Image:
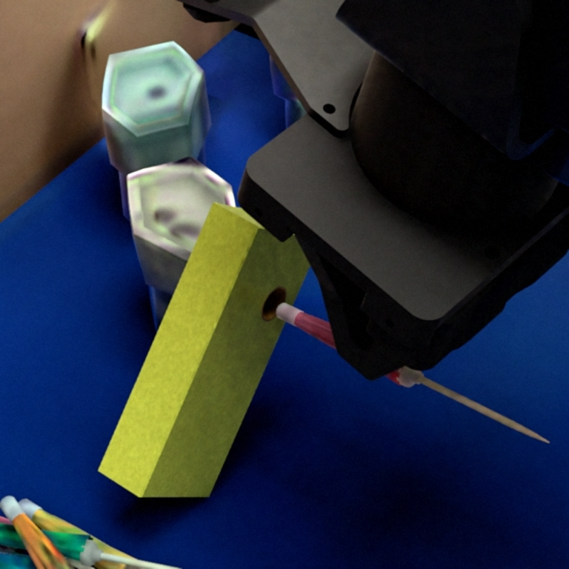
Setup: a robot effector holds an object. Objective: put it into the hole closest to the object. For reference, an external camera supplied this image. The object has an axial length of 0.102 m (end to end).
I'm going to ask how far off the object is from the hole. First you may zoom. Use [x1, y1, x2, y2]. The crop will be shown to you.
[220, 270, 340, 390]
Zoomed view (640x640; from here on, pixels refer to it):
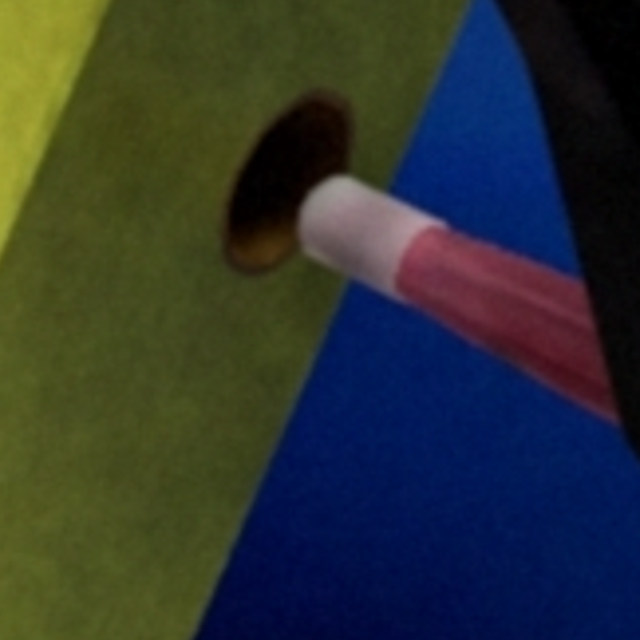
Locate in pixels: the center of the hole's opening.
(288, 182)
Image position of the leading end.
(315, 210)
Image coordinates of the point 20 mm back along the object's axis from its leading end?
(578, 340)
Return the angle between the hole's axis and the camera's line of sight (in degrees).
59.9°
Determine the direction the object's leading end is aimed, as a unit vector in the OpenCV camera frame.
[-0.75, -0.36, 0.55]
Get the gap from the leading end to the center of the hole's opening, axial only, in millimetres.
1.6 mm
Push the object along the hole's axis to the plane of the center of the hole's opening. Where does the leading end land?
(294, 198)
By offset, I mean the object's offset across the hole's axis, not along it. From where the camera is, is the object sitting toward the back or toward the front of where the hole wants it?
back
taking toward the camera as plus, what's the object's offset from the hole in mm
-1.6 mm
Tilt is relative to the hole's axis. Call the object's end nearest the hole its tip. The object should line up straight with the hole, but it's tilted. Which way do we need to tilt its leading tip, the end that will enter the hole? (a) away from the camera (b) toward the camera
b
